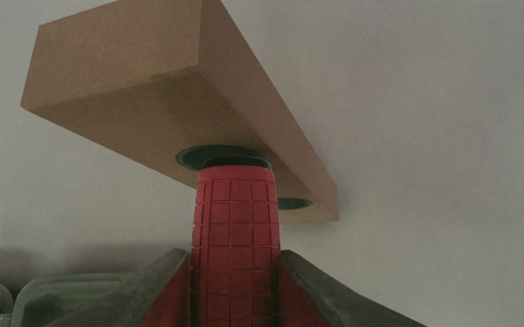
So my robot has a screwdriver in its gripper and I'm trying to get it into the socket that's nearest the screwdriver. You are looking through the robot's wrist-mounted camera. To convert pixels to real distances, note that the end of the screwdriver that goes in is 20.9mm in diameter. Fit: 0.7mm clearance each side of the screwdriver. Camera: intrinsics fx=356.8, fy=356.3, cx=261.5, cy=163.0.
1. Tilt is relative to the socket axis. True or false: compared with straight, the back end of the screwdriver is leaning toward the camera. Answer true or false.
false
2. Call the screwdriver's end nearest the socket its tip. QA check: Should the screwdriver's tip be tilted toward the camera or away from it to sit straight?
The tip should be tilted 7.1° away from the camera.
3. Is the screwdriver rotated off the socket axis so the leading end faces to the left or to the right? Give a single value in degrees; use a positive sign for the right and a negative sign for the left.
-1.1
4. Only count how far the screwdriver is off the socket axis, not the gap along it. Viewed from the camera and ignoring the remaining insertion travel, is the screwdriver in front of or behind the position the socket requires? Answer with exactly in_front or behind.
in_front
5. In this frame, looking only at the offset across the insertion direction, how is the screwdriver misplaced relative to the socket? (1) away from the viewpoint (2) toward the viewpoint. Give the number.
2
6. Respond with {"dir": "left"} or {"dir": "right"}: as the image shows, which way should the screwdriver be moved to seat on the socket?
{"dir": "left"}
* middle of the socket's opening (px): (221, 161)
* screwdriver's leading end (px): (236, 159)
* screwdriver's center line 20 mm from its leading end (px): (236, 237)
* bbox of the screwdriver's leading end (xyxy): [203, 151, 269, 165]
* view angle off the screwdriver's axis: 77.6°
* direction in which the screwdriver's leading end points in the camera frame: [-0.01, -0.98, 0.20]
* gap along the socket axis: 3 mm
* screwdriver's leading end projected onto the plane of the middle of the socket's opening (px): (236, 148)
